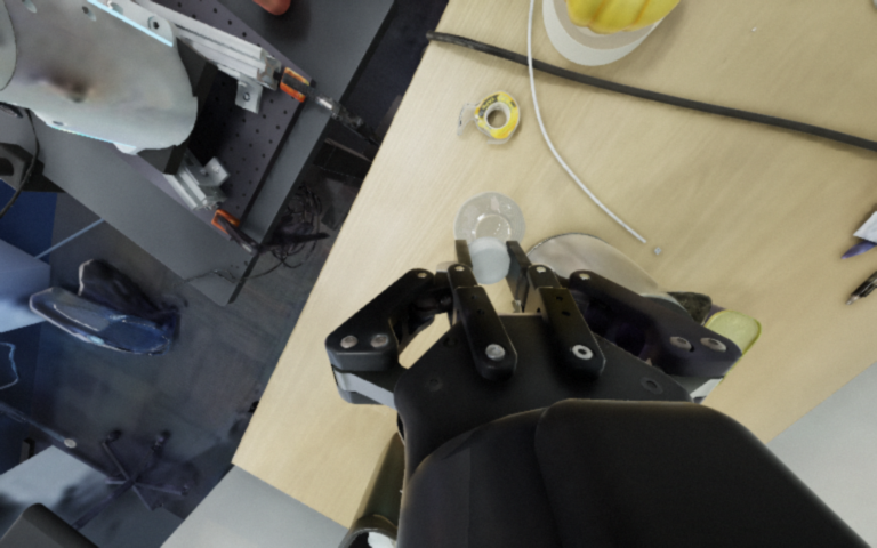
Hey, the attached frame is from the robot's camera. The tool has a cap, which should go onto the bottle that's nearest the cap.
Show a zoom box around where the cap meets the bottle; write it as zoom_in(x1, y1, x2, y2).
zoom_in(410, 190, 530, 310)
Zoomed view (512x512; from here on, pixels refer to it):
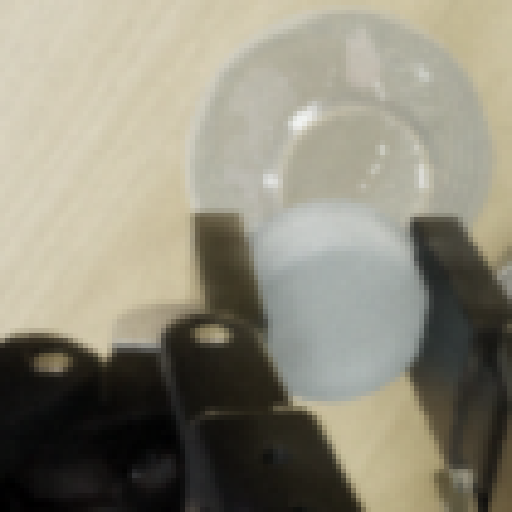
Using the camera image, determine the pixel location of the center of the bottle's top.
[352, 182]
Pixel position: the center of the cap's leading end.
[323, 287]
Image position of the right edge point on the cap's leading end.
[421, 284]
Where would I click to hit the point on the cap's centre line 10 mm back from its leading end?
[333, 320]
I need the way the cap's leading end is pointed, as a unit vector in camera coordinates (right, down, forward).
[0.01, -0.54, 0.84]
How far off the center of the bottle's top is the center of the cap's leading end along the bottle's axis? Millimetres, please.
Unclear when looking along the axis: probably 17 to 38 mm. A side view would help.
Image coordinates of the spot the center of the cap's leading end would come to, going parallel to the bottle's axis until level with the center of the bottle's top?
[313, 253]
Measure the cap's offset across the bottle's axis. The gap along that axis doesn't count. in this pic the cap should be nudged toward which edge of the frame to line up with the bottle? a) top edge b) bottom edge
a
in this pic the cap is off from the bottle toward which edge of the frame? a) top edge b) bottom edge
b
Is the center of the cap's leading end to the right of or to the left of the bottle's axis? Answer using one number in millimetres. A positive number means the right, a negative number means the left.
-6.3
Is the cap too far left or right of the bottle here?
left
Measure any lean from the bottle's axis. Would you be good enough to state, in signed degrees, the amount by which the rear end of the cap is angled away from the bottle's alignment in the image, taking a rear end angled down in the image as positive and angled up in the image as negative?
+18°
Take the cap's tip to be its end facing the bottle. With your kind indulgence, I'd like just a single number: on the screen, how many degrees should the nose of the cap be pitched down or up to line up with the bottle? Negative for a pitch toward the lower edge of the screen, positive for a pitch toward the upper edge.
-18°
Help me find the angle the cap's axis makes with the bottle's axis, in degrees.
19°
